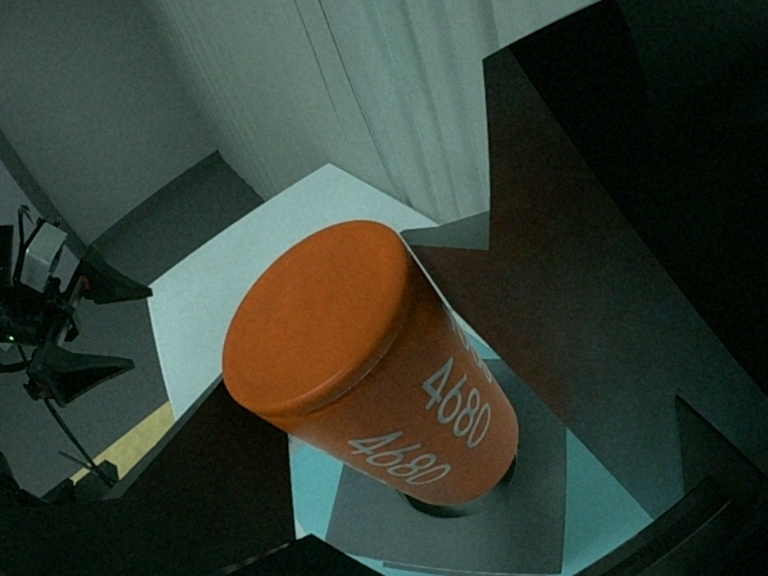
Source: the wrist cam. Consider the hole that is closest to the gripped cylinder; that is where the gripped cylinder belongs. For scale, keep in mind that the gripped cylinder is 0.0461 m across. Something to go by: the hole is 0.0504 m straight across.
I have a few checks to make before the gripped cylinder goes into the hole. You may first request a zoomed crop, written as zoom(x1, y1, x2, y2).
zoom(230, 216, 590, 576)
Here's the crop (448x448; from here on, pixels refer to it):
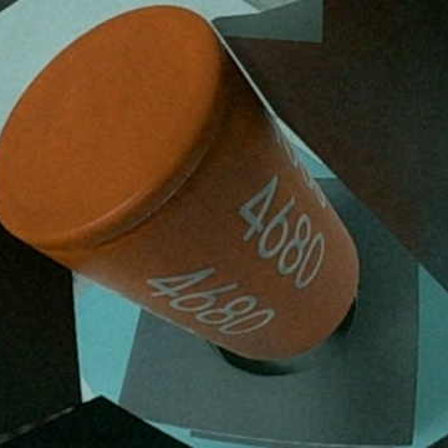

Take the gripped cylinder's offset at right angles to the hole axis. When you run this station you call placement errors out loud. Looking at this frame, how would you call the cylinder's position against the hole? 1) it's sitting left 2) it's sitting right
2

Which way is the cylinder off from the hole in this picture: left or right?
right

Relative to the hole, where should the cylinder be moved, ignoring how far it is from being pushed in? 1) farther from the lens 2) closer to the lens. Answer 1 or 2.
1

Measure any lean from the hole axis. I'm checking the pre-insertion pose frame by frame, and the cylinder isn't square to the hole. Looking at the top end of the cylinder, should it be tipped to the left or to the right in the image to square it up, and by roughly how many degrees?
To the right, about 13°

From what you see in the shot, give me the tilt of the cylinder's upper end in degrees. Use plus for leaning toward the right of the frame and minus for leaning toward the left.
-13°

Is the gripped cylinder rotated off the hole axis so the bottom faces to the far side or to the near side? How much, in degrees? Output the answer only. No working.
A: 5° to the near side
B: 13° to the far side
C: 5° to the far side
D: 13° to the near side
A
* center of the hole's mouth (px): (276, 298)
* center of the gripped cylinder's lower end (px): (276, 279)
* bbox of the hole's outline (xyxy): [198, 227, 357, 375]
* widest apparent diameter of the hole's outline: 161 px
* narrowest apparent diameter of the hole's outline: 146 px
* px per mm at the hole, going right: 3.2
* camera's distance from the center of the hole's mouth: 16.1 cm
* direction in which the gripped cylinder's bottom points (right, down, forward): [0.49, 0.61, 0.62]
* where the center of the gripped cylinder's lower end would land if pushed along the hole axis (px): (286, 303)
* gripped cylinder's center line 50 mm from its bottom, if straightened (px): (241, 188)
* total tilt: 14°
